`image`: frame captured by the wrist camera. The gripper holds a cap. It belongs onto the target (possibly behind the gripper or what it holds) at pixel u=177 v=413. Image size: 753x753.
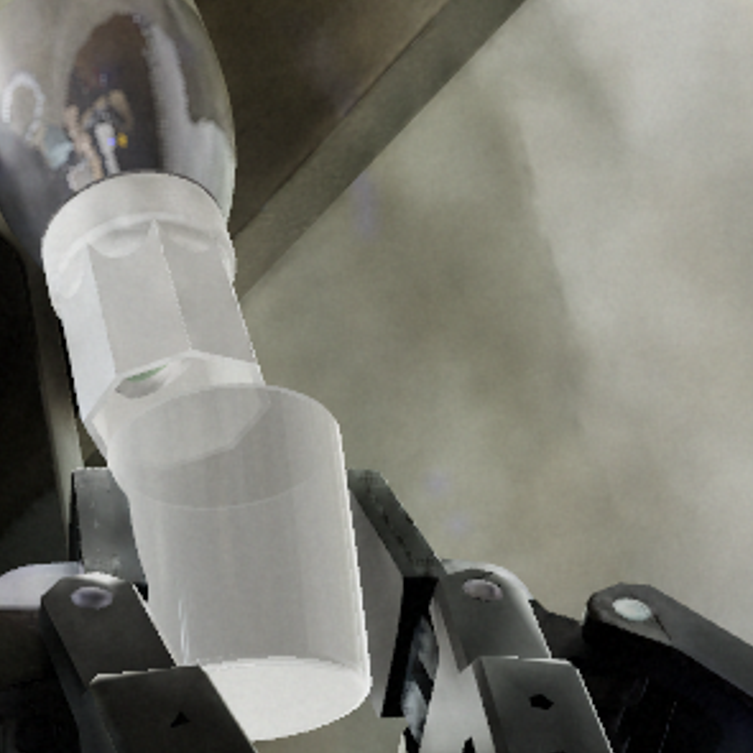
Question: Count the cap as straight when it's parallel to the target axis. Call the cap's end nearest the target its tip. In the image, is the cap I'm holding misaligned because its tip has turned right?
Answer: Yes
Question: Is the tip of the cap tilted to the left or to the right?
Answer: The tip is tilted to the right.
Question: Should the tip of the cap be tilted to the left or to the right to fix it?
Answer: The tip should be tilted to the left.
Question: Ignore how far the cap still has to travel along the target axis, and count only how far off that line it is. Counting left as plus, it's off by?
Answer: -5.3 mm
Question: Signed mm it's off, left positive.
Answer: -5.3 mm
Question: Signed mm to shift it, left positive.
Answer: 5.3 mm
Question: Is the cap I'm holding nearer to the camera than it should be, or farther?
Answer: It's farther than it should be.
